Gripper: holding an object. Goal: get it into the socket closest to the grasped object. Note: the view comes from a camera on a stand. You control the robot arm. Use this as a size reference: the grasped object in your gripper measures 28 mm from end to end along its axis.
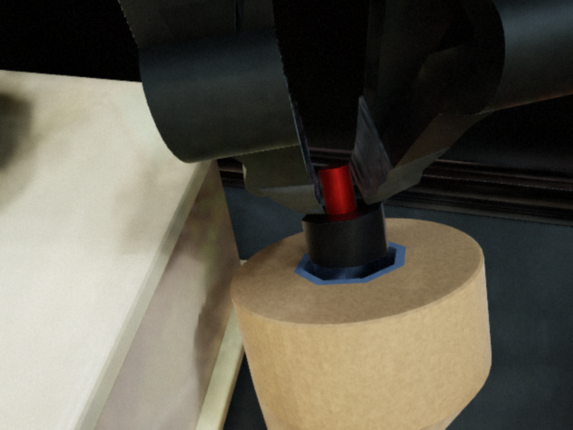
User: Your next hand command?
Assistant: Swing the object's tail end 2° closer to the camera, pivoting on its leading end. Shift the object 2 mm closer to the camera. Then guide it straight in.

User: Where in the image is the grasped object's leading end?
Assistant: (349, 253)

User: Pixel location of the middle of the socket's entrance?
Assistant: (350, 259)

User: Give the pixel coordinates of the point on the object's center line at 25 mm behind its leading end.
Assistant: (335, 176)

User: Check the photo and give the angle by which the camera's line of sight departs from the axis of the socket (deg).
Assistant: 67°

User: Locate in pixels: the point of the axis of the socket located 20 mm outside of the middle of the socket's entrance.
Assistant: (339, 198)

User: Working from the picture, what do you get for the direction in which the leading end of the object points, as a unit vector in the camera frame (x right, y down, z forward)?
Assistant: [0.21, 0.95, 0.23]

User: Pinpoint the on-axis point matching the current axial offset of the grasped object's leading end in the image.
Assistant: (349, 255)

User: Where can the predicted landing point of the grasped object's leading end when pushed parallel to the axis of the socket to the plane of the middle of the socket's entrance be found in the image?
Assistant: (350, 257)
